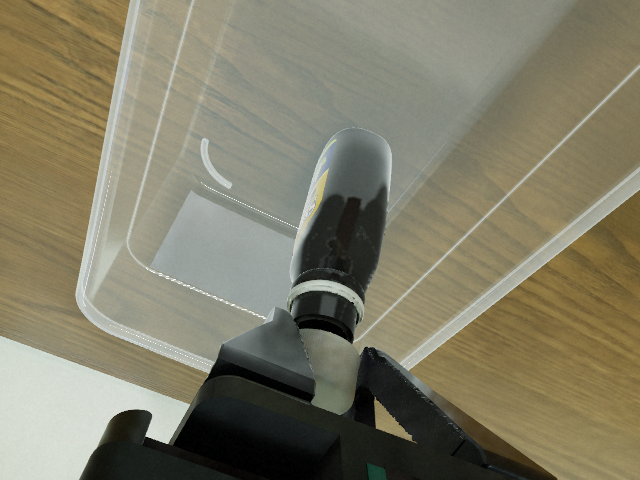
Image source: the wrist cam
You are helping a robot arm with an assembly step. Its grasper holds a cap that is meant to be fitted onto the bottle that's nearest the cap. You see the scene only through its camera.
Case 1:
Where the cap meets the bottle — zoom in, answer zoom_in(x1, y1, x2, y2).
zoom_in(250, 270, 410, 430)
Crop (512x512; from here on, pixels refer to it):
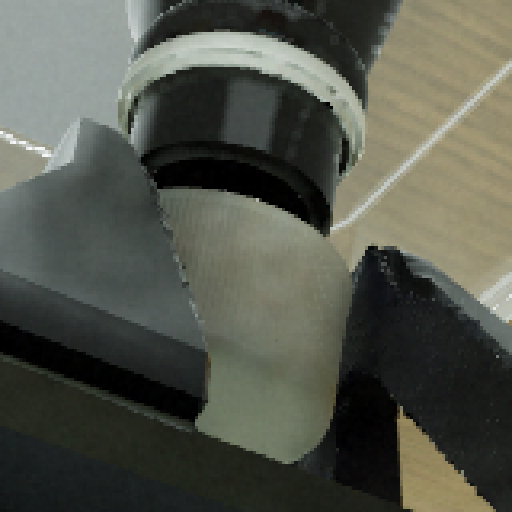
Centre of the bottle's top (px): (223, 213)
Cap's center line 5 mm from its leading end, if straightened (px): (206, 312)

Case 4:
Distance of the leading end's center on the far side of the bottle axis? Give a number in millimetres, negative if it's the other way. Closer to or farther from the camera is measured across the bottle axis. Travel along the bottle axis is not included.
-2.9

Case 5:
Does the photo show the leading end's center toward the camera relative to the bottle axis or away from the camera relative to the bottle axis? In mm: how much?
Toward, 2.9 mm
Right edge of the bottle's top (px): (331, 233)

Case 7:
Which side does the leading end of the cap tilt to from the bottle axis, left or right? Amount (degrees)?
Right, 0.9°
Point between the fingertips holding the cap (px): (223, 217)
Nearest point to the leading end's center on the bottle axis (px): (210, 286)
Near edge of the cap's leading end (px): (229, 189)
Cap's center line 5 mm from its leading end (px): (206, 311)
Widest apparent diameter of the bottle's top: 218 px
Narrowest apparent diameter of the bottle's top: 126 px
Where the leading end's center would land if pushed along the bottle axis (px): (227, 198)
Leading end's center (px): (214, 271)
